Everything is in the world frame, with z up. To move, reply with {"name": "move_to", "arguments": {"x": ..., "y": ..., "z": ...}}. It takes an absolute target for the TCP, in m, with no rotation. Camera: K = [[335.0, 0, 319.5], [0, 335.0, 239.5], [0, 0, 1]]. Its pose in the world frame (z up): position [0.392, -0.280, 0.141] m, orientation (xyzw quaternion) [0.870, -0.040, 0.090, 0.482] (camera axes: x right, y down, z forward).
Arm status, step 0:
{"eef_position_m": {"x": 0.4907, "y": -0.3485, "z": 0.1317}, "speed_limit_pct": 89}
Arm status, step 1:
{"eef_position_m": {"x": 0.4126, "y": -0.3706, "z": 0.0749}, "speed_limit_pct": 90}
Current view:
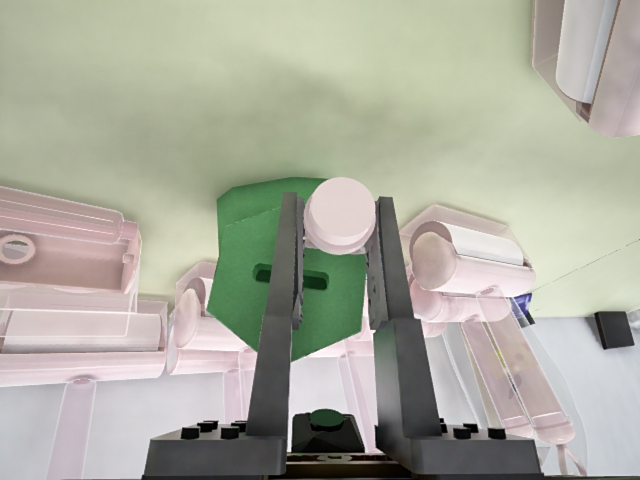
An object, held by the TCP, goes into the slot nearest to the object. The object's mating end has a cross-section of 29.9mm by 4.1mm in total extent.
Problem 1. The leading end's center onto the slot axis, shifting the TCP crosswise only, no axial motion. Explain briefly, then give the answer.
Now at {"x": 0.4126, "y": -0.3706, "z": 0.0749}
Move by {"x": -0.0165, "y": -0.0014, "z": 0.0053}
x: 0.4126 - 0.0165 = 0.3961
y: -0.3706 - 0.0014 = -0.3720
z: 0.0749 + 0.0053 = 0.0802
Answer: {"name": "move_to", "arguments": {"x": 0.3961, "y": -0.3720, "z": 0.0802}}

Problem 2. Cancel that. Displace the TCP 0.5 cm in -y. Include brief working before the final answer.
Now at {"x": 0.4126, "y": -0.3706, "z": 0.0749}
Move by {"x": 0.0000, "y": -0.0050, "z": 0.0000}
x: 0.4126 + 0.0000 = 0.4126
y: -0.3706 - 0.0050 = -0.3756
z: 0.0749 + 0.0000 = 0.0749
Answer: {"name": "move_to", "arguments": {"x": 0.4126, "y": -0.3756, "z": 0.0749}}
